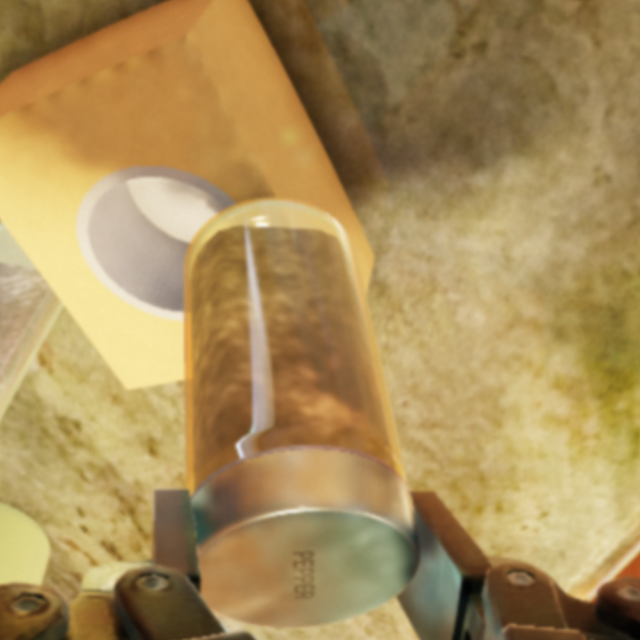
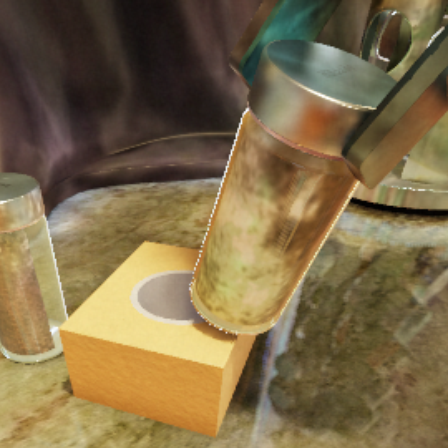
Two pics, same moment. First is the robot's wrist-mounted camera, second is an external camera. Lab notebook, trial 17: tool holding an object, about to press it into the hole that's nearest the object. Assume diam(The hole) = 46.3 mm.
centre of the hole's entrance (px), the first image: [167, 248]
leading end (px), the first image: [269, 263]
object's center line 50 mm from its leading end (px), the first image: [287, 408]
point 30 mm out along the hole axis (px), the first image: [132, 320]
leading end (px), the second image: [233, 302]
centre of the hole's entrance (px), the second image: [182, 294]
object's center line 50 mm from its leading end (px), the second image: [277, 204]
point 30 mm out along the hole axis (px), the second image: [182, 237]
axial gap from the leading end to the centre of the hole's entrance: 6.4 mm
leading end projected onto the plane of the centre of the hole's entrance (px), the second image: [232, 314]
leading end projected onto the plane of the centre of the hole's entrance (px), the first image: [274, 248]
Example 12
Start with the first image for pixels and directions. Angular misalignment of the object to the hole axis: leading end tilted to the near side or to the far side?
far side
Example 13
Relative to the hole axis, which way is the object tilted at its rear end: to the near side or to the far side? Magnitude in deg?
near side, 6°
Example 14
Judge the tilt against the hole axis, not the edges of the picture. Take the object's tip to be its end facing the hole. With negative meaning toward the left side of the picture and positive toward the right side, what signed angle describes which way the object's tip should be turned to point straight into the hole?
+16°
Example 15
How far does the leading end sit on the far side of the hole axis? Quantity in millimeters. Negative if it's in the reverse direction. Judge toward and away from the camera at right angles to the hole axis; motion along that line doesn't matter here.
-14.8
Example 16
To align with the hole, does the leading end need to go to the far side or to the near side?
far side
